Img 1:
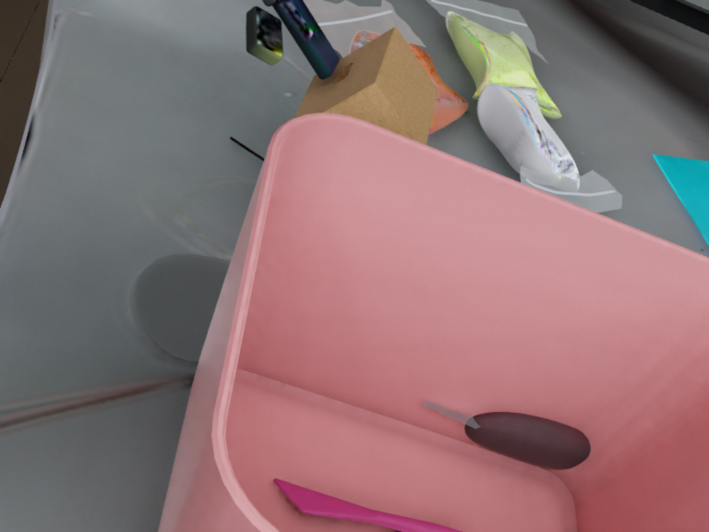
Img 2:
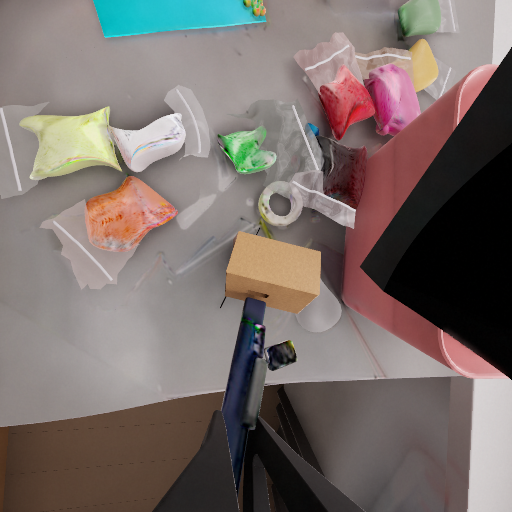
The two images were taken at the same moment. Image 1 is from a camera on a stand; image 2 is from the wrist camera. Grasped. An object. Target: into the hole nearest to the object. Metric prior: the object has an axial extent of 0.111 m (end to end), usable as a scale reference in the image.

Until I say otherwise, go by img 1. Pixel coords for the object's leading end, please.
[331, 71]
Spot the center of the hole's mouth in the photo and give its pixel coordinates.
[342, 73]
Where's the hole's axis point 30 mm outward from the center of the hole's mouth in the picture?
[296, 6]
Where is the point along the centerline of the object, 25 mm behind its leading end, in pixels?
[295, 14]
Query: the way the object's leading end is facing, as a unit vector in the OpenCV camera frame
[0.52, 0.76, 0.39]
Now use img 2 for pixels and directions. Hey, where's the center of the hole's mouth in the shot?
[257, 294]
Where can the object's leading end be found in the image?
[255, 300]
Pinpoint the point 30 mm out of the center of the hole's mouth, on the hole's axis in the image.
[247, 341]
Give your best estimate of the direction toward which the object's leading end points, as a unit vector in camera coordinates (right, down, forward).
[0.19, -0.79, 0.58]
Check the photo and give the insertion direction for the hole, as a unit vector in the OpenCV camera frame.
[0.19, -0.82, 0.54]
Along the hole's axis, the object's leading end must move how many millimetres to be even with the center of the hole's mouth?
3.0 mm
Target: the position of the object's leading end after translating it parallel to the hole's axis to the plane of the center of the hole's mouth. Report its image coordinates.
[256, 295]
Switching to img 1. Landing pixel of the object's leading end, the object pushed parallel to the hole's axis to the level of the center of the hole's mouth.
[335, 77]
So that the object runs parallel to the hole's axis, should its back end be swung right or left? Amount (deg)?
left, 3°
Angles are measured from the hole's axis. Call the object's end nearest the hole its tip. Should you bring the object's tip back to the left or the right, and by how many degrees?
The right, 3°
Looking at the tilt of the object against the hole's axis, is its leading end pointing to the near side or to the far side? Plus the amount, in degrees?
far side, 1°
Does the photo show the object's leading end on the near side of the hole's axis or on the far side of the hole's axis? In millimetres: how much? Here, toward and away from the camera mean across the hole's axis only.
far side, 1.0 mm
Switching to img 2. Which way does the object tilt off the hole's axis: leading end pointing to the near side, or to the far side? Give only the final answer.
far side
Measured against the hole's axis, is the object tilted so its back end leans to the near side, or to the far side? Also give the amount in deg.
near side, 3°
